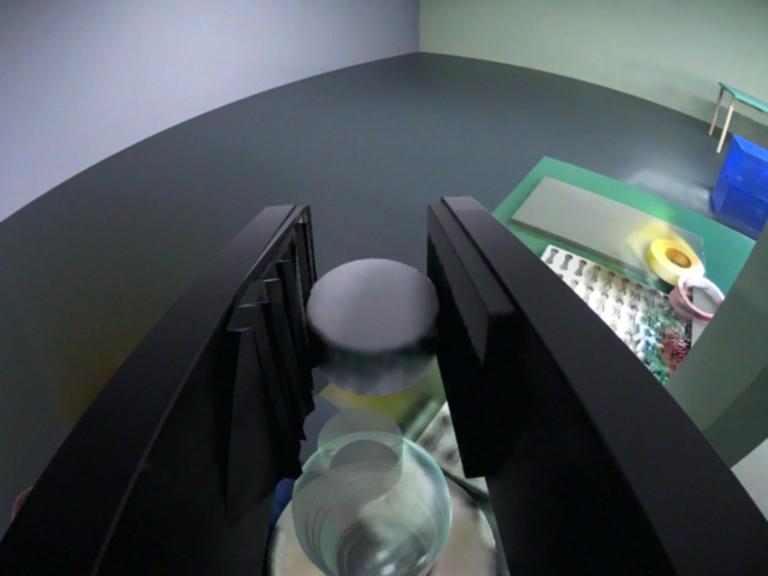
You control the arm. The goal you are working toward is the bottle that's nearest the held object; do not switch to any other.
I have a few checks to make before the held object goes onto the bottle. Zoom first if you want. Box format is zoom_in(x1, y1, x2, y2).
zoom_in(230, 260, 520, 550)
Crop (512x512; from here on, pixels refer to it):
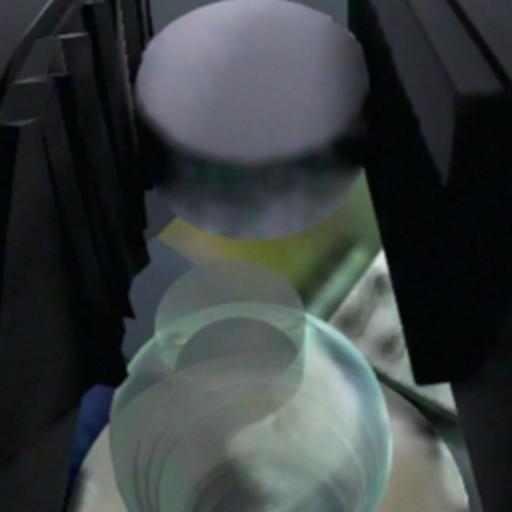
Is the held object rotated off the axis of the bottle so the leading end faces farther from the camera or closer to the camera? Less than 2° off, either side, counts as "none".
none
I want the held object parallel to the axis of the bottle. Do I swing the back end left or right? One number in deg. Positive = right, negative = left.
-0.4
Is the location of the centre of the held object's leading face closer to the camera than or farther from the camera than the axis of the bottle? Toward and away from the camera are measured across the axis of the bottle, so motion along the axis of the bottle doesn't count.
farther
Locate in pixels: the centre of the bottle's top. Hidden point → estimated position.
[229, 322]
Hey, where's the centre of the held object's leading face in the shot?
[255, 154]
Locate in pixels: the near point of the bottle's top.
[236, 393]
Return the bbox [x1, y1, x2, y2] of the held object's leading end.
[149, 78, 362, 245]
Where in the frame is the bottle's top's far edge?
[224, 258]
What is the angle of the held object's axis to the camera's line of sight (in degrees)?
38.8°
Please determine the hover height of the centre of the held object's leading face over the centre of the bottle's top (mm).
30.1 mm
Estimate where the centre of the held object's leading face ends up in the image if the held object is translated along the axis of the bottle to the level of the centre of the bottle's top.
[263, 281]
